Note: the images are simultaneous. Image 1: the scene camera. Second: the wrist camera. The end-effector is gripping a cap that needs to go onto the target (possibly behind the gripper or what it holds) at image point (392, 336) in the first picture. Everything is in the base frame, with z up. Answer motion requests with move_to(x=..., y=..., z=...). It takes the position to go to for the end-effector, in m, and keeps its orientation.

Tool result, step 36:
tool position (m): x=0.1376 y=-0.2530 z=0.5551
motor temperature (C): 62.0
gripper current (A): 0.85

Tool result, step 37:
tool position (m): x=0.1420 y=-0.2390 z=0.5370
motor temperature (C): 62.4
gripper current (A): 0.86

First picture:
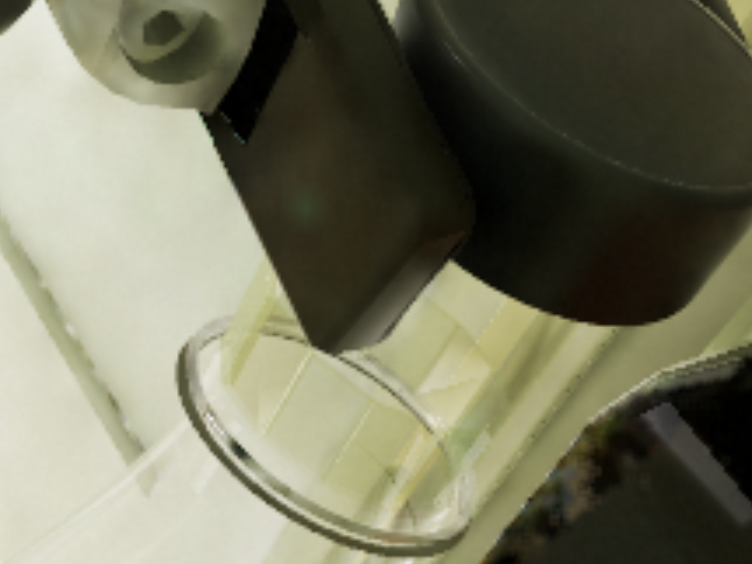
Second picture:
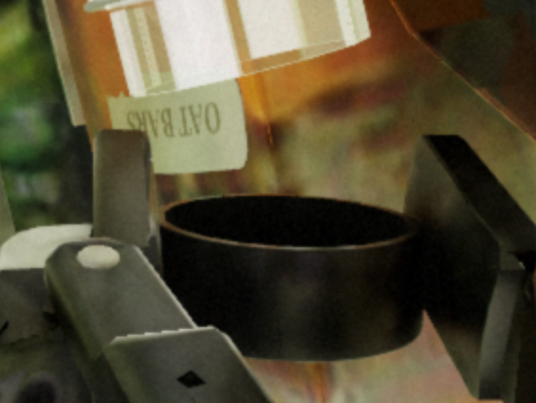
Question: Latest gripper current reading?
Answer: 0.86 A
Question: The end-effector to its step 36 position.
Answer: move_to(x=0.1376, y=-0.2530, z=0.5551)
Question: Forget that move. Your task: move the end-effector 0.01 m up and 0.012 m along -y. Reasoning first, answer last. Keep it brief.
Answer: Now at x=0.1420 y=-0.2390 z=0.5370
Move by x=0.0000 y=-0.0120 z=0.0100
x: 0.1420 + 0.0000 = 0.1420
y: -0.2390 - 0.0120 = -0.2510
z: 0.5370 + 0.0100 = 0.5470
Answer: move_to(x=0.1420, y=-0.2510, z=0.5470)
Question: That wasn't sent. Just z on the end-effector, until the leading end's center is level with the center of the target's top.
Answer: move_to(x=0.1420, y=-0.2390, z=0.5147)
